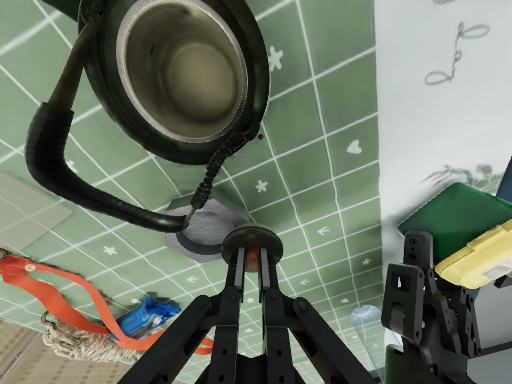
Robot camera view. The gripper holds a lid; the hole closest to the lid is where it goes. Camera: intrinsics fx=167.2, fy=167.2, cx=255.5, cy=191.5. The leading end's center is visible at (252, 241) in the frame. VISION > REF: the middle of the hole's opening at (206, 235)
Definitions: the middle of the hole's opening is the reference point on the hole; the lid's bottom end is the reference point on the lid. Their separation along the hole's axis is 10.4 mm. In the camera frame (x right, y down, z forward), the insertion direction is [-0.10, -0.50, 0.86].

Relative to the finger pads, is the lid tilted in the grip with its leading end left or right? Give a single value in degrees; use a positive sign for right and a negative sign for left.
0
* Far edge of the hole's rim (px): (207, 255)
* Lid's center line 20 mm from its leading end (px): (252, 257)
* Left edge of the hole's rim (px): (175, 234)
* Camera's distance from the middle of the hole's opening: 18.5 cm
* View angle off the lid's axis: 45 deg
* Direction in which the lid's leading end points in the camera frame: [-0.01, -0.48, 0.88]
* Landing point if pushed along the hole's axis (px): (251, 234)
